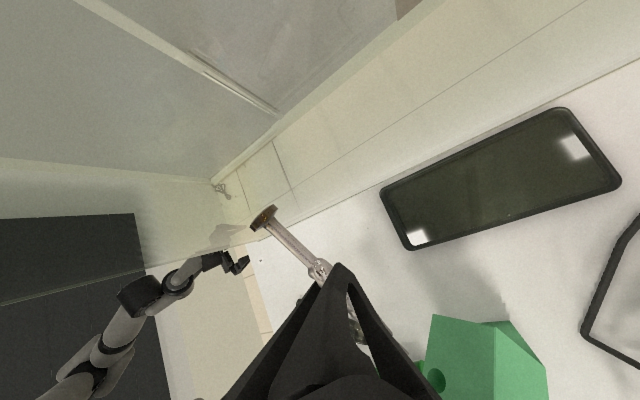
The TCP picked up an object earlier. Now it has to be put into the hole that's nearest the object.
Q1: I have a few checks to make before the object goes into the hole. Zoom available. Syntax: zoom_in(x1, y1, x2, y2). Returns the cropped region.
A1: zoom_in(380, 300, 480, 400)
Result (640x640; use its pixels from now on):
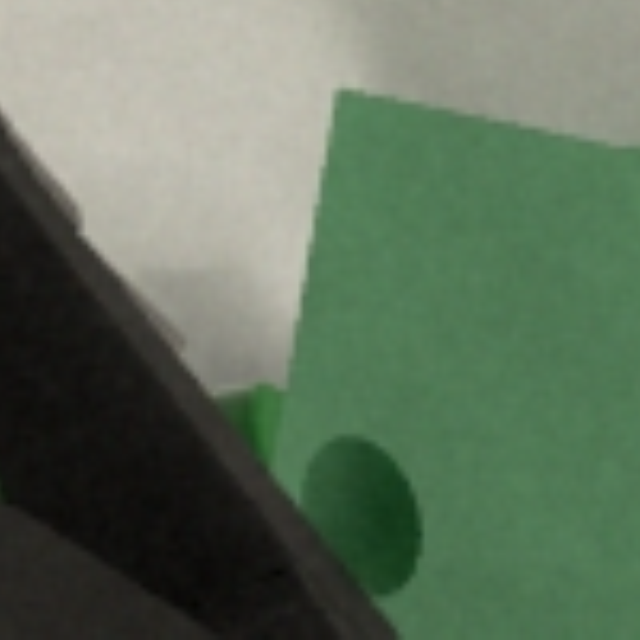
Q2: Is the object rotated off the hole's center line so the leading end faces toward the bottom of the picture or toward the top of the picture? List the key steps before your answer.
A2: Leading end at (177, 343)
10 mm back along its center line: (108, 279)
If it were straight, that would be at (106, 292)
The difference has a component of 13.1 px toward the top of the picture
At about 11.32 px/mm, that's 13.1 / 11.32 = 1.2 mm
Its tail end leans asin(1.2 / 10) = 7° that way, so its leading end points toward the bottom of the picture
Answer: Down
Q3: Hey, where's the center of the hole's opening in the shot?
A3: (359, 513)
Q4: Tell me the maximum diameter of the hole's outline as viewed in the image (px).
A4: 166
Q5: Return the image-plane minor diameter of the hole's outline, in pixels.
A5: 114
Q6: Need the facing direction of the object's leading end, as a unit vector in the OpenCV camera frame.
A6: [0.71, 0.70, 0.08]
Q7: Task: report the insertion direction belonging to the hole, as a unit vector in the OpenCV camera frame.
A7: [0.77, 0.62, 0.15]
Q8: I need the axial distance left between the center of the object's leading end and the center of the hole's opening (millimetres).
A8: 29.0
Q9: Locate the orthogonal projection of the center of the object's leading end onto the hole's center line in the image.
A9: (161, 374)
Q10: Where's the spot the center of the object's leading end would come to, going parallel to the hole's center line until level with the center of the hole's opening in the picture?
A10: (373, 483)
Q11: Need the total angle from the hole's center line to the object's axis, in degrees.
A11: 7
